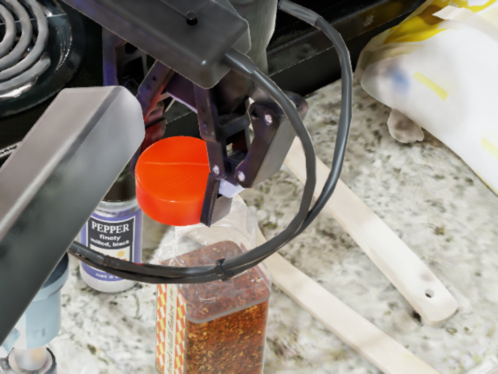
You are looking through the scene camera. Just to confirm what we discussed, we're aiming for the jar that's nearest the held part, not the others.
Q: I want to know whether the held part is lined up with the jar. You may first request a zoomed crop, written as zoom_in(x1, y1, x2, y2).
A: zoom_in(40, 20, 340, 320)
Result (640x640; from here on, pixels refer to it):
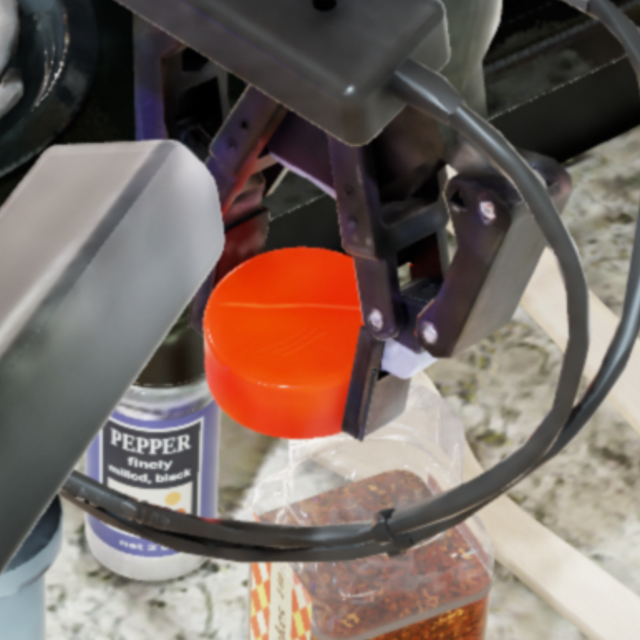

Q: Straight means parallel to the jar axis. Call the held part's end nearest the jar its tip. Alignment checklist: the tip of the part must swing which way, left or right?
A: left

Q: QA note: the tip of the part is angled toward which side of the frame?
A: Right

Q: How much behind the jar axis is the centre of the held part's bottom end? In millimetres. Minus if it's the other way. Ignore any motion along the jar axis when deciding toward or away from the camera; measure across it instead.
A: 19.9

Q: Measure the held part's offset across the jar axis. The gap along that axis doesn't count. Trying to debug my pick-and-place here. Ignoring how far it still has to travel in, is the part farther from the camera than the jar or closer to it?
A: Farther

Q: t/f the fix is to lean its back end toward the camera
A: false

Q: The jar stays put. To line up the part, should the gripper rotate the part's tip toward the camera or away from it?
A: Rotate the tip 5° toward the camera.

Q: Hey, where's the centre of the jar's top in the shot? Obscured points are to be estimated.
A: (377, 436)

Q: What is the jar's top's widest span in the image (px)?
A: 176

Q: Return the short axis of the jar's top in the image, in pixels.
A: 124

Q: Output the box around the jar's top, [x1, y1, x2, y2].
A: [289, 375, 465, 498]

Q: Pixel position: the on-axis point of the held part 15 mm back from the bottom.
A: (301, 332)

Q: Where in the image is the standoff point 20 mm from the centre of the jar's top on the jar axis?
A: (381, 385)

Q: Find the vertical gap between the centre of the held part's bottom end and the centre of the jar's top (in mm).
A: 5.9

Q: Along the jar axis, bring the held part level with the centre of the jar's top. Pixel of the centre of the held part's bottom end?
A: (302, 382)

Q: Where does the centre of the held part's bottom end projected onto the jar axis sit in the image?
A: (378, 421)

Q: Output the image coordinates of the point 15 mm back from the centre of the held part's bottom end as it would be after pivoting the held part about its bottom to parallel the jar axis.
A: (305, 329)
